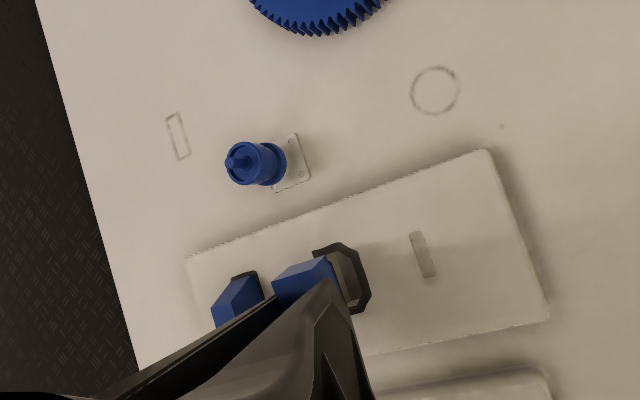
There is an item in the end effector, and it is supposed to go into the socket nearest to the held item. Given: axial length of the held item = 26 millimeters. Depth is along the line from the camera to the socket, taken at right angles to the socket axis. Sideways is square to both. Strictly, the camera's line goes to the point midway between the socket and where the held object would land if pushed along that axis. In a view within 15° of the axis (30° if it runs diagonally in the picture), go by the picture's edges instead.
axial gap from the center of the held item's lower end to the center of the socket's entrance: 4 mm
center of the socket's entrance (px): (343, 279)
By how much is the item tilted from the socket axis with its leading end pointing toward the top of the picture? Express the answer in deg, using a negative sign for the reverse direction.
8
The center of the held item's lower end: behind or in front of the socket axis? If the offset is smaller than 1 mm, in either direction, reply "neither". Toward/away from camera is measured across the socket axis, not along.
behind
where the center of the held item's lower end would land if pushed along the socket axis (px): (331, 280)
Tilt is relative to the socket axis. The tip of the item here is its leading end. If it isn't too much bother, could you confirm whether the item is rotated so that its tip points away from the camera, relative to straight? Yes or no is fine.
Yes
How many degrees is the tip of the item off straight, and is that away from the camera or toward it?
7°, away from the camera
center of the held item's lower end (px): (326, 283)
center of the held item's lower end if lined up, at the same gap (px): (338, 282)
